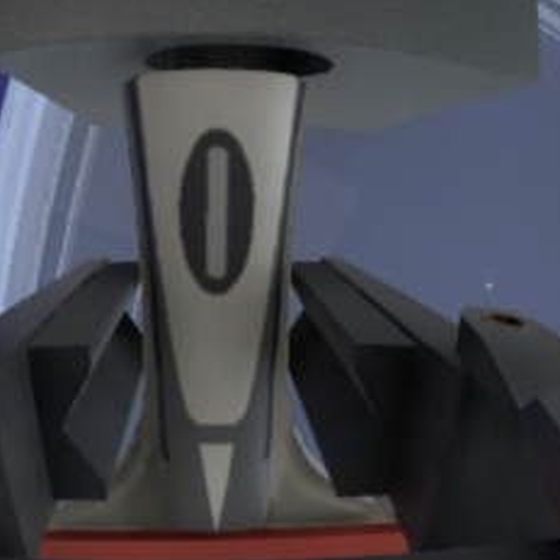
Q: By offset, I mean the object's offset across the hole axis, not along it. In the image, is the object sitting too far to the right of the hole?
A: No

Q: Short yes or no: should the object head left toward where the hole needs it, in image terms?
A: No

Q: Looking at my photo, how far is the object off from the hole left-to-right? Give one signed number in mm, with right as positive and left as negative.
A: -4.2 mm

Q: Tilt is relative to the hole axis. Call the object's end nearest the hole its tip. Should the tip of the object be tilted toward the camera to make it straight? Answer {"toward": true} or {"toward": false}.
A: {"toward": false}

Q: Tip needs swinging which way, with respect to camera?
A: Away from the camera.
